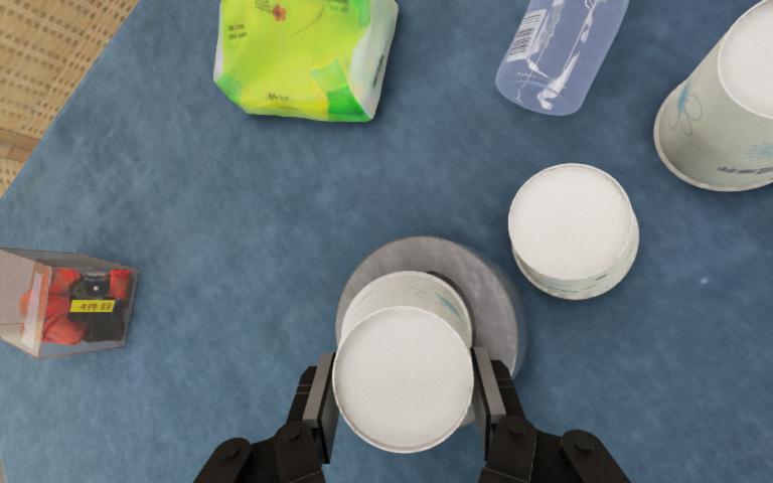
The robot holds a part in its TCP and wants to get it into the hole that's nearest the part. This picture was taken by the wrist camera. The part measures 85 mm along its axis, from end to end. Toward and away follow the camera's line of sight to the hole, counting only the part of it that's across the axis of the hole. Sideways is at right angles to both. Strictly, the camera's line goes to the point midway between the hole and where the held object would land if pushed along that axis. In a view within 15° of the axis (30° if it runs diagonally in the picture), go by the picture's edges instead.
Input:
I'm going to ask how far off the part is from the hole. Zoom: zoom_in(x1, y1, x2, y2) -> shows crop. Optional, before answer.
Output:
zoom_in(250, 103, 630, 483)
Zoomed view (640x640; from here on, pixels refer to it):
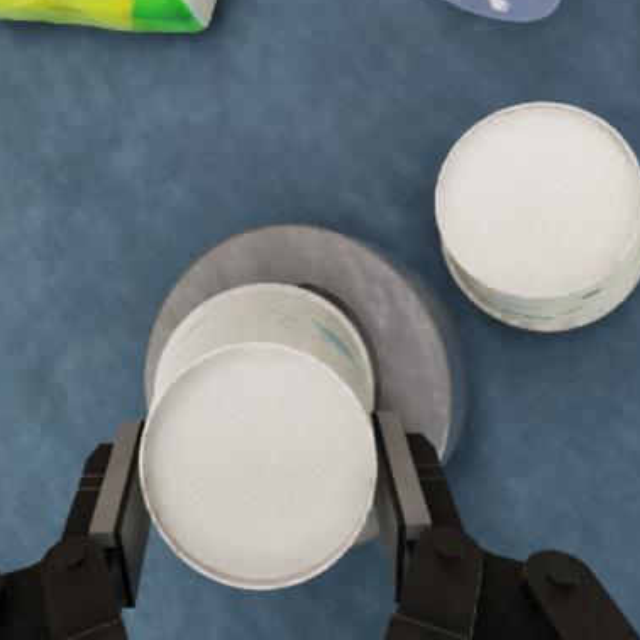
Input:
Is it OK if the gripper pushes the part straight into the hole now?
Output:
No. Swing the part's tail end 9.4° up in the image and 19.7° away from the camera, pivoting on its leading end. Move the part 1.5 mm up in the image and 0.8 mm away from the camera. Then push it straight in.
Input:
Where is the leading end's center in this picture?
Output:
(266,395)
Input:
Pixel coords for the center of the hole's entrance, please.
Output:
(282,386)
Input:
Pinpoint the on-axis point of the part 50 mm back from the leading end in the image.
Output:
(264,429)
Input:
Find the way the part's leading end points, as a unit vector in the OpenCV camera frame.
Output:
[0.06, 0.05, 1.00]
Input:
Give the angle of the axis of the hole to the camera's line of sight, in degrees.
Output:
22.1°
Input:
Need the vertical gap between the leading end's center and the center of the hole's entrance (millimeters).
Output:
17.8 mm
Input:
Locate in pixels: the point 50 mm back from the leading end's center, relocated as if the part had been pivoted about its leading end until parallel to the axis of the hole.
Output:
(197,416)
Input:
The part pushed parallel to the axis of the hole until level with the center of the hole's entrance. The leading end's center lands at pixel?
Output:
(285,389)
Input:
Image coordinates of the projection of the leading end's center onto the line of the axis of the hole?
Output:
(263,391)
